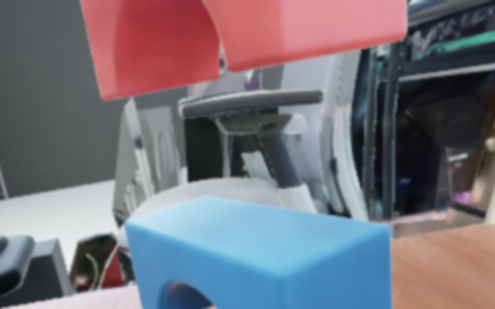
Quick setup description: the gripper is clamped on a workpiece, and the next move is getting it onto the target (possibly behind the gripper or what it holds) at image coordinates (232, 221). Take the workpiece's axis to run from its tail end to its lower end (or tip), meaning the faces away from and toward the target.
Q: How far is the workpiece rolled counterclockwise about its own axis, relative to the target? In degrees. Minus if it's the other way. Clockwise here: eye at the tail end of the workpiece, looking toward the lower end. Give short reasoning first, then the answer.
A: Across its lower end, its midline runs from (163, 88) to (276, 67)
Matched to the target, that would run from (162, 88) to (277, 66)
So it's rolled about 1° counterclockwise
Final answer: 1
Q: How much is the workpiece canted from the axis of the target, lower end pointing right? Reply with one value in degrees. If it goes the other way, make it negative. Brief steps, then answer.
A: Lower end at (223, 77)
10 mm back along its center line: (216, 23)
If it were straight, that would be at (217, 23)
The difference has a component of 0.3 px left
At about 5.18 px/mm, that's 0.3 / 5.18 = 0.1 mm
Its tail end leans asin(0.1 / 10) = 1° that way, so its lower end points right
Final answer: 1
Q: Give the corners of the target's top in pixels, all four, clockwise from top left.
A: (120, 221), (206, 194), (395, 222), (280, 274)
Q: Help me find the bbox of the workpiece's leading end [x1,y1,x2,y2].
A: [100, 39, 410, 102]
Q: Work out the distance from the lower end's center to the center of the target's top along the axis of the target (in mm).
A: 31.0 mm
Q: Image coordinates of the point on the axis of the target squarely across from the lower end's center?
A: (212, 79)
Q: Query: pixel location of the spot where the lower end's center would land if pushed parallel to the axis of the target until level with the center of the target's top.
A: (242, 221)
